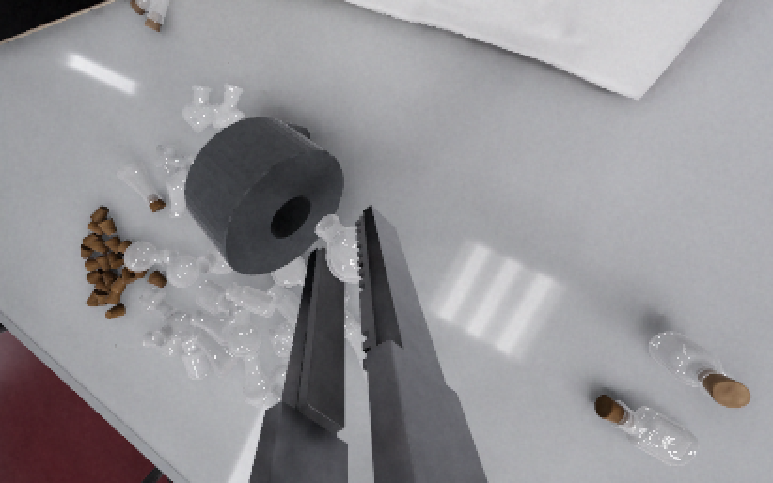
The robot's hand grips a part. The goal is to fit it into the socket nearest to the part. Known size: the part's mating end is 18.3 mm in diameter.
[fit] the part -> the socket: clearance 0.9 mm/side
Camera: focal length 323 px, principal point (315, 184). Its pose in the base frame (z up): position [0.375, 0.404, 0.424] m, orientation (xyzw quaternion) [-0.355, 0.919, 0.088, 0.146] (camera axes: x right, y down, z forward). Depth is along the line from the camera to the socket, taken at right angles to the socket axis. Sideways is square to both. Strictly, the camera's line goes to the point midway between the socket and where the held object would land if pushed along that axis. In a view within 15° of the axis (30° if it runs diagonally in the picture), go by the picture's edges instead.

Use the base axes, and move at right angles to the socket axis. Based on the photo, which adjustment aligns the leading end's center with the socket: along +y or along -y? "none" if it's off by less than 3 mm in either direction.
+y
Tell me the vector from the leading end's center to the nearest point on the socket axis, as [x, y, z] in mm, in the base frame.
[-1.5, 7.1, -0.2]
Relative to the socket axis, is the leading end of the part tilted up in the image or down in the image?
up
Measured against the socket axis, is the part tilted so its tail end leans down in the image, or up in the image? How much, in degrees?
6 degrees down
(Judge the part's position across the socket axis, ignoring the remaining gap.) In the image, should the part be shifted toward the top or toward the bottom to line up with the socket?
Toward the bottom
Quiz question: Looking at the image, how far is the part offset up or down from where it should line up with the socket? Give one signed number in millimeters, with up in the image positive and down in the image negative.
+6.7 mm
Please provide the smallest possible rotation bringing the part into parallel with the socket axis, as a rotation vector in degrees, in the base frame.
[2, -3, 5]
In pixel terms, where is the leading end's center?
(325, 223)
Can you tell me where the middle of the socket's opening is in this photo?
(291, 217)
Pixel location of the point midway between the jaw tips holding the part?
(351, 242)
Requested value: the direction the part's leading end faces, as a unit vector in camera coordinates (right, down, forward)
[-0.57, -0.57, 0.59]
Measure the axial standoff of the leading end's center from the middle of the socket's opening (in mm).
15.0
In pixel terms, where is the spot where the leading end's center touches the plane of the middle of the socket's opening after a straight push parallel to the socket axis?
(299, 201)
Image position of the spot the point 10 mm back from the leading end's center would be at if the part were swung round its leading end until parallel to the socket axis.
(344, 240)
